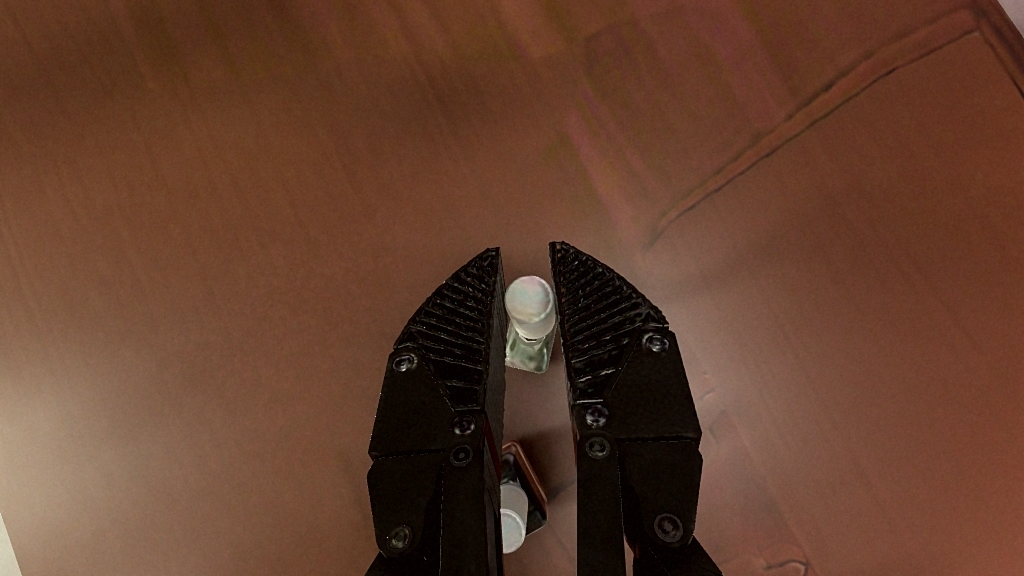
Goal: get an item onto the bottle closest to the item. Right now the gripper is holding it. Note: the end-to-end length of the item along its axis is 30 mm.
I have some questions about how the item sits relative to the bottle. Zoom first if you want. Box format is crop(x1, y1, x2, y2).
crop(480, 250, 580, 350)
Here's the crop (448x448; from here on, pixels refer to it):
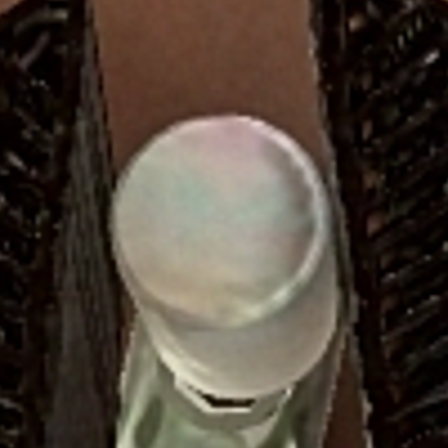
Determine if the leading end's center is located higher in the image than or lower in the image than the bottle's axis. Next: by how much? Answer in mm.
4.9 mm higher
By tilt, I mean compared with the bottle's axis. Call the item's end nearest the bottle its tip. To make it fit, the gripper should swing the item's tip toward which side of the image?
Left
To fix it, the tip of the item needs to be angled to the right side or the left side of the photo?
It needs to be angled to the left side.
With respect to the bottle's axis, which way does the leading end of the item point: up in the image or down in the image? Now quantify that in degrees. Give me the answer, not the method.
10 deg down
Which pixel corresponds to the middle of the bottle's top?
[224, 362]
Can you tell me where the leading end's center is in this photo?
[240, 304]
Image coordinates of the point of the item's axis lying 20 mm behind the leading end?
[227, 249]
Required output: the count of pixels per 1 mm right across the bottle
11.6
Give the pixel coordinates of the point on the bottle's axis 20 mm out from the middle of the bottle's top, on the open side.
[218, 360]
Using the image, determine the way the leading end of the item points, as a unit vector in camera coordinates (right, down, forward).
[0.10, 0.27, 0.96]
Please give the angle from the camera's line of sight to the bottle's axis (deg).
1
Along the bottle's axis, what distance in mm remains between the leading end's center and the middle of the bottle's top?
Can't tell exactly from nearly end-on: roughly 0 to 7 mm. A look from the side would help.
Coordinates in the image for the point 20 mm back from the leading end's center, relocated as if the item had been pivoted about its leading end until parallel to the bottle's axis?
[237, 294]
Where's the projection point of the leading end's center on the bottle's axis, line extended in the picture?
[222, 362]
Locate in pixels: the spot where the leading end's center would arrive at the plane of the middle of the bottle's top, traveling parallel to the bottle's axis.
[241, 305]
